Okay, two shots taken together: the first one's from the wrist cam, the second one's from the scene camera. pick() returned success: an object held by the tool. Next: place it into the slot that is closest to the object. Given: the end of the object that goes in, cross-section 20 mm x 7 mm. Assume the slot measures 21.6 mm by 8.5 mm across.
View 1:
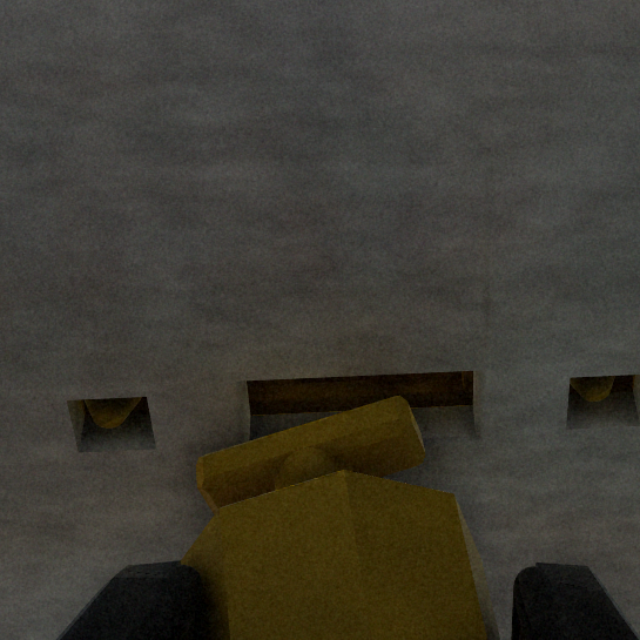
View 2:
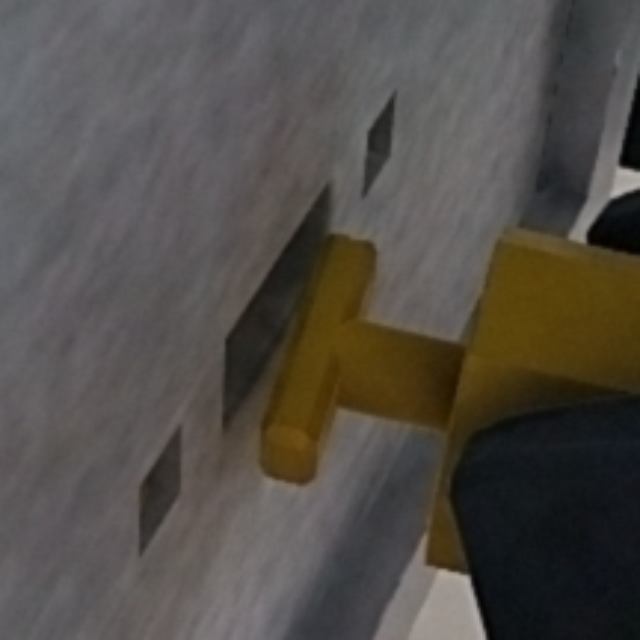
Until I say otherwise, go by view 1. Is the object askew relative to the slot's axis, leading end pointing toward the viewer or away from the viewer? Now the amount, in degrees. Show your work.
If it were straight, the object would be seen about 49° from end-on
It's seen about 52° from end-on
Its back end leans 52 - 49 = 3° away from the viewer, so its leading end points toward the viewer
Answer: Toward, 3°

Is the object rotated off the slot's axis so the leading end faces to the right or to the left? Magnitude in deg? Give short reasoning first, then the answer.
Leading end at [308, 441]
10 mm back along its center line: [321, 532]
If it were straight, that would be at [307, 530]
The difference has a component of 14.3 px to the right
At about 11.61 px/mm, that's 14.3 / 11.61 = 1.2 mm
Its back end leans asin(1.2 / 10) = 7° that way, so its leading end points to the left
Answer: Left, 7°

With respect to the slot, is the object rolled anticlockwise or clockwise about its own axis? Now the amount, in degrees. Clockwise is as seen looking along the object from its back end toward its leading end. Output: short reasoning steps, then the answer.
Across its leading end, its midline runs from [204, 472] to [412, 409]
Matched to the slot, that would run from [198, 456] to [416, 425]
So it's rolled about 14° anticlockwise
Answer: Anticlockwise, 14°

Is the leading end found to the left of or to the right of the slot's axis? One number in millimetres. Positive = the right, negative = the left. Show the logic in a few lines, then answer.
Leading end at [308, 441], slot at [361, 413]
Gap along the axis ≈ 2.9 mm
Pushed straight in, it lands at [308, 417]
Its miss has a component of 52.5 px to the left
Scale that way ≈ 10.76 px/mm
Offset = 52.5 / 10.76 = 4.9 mm
Answer: -4.9
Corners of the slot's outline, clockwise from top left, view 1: [241, 386], [477, 375], [475, 439], [248, 450]
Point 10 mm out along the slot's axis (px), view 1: [363, 499]
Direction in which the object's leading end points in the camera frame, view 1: [-0.19, -0.65, 0.73]
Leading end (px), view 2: [291, 349]
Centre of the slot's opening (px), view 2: [280, 300]
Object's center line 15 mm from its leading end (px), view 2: [482, 396]
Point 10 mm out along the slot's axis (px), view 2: [400, 335]
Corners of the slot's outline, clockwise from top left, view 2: [331, 180], [325, 266], [225, 427], [228, 339]
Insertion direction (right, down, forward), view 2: [-0.94, -0.27, 0.20]
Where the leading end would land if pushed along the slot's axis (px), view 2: [256, 339]
